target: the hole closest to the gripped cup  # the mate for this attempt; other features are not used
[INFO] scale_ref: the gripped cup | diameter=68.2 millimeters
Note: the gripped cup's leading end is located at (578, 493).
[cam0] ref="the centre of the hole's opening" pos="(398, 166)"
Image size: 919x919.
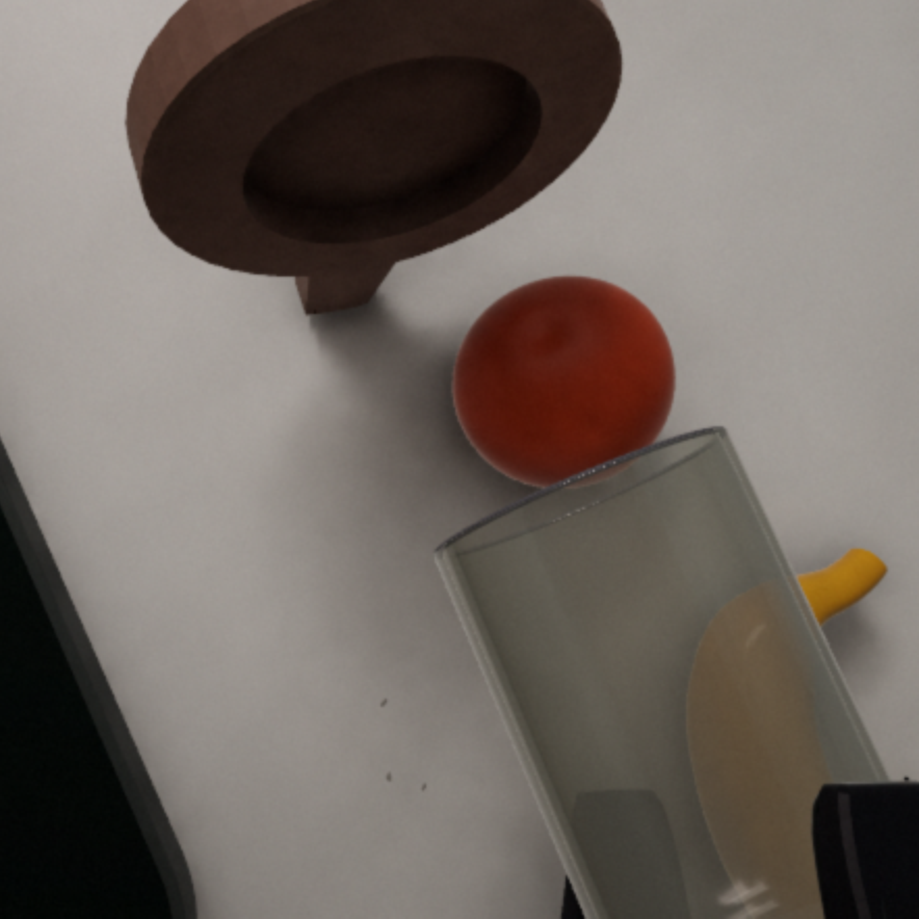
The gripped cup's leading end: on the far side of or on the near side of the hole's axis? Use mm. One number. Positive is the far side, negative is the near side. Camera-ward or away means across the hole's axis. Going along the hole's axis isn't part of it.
8.8
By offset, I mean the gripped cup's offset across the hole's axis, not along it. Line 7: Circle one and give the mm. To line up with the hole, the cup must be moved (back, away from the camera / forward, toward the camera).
Forward, toward the camera, 8.8 mm
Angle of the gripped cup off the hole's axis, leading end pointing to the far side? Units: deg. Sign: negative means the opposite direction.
5
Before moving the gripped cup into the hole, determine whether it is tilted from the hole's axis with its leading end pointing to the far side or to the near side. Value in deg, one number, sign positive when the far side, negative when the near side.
5
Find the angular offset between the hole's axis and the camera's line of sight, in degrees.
61°
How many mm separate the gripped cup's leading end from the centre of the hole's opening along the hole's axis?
83.3 mm
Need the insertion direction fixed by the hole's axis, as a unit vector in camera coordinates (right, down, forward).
[-0.33, -0.92, 0.19]
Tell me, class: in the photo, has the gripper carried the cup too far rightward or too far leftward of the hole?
It has carried it too far rightward.
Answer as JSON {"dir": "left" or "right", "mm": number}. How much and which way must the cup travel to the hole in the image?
{"dir": "left", "mm": 12.5}
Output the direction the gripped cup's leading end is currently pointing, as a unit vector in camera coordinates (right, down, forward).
[-0.37, -0.88, 0.29]
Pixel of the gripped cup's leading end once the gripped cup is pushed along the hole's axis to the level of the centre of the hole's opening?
(454, 165)
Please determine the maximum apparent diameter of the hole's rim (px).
311 px
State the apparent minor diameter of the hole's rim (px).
164 px
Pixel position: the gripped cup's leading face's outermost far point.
(579, 507)
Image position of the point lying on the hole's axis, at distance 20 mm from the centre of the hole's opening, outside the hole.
(425, 243)
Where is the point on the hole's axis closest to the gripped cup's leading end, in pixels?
(523, 512)
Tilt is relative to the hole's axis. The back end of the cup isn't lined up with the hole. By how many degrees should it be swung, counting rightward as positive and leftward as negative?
-3°
